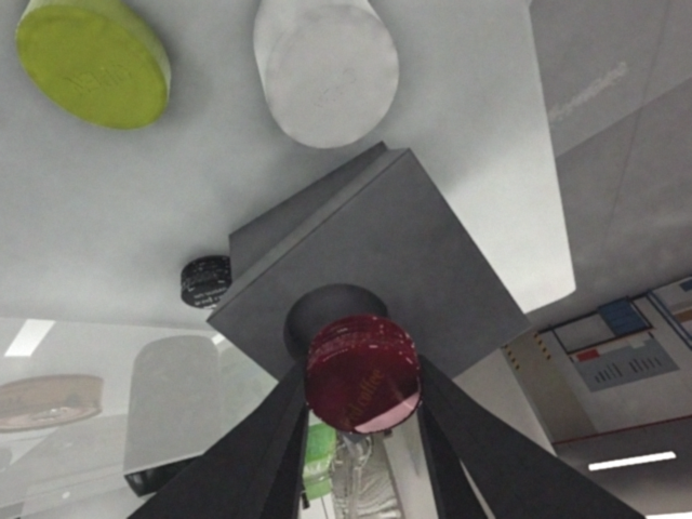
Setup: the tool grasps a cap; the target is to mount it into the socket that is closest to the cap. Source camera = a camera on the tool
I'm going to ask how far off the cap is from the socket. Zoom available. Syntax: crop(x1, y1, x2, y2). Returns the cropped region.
crop(290, 250, 530, 490)
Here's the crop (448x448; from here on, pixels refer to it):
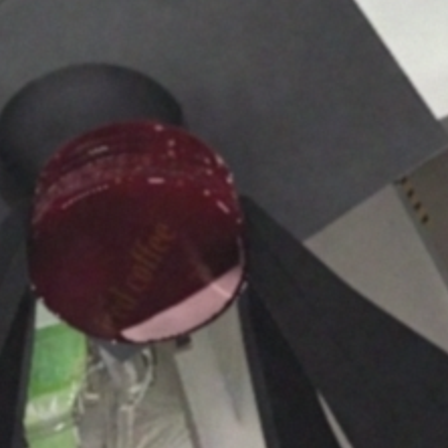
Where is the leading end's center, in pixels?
(134, 198)
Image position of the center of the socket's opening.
(91, 156)
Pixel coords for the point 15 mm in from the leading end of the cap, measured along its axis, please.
(137, 260)
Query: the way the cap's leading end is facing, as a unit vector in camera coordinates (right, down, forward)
[0.01, -0.39, 0.92]
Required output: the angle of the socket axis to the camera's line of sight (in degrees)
34°
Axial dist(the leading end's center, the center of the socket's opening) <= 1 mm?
no
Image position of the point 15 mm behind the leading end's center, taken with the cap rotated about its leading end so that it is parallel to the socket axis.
(145, 256)
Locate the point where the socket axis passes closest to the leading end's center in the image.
(94, 190)
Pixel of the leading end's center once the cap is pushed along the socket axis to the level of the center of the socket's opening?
(127, 164)
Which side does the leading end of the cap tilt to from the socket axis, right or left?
right
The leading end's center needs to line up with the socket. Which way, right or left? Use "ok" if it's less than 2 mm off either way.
left
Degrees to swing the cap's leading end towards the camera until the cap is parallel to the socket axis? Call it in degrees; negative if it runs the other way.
-3
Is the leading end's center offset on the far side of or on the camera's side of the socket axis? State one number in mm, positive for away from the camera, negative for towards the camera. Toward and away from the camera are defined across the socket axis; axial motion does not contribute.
3.2
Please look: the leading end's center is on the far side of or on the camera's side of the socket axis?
far side
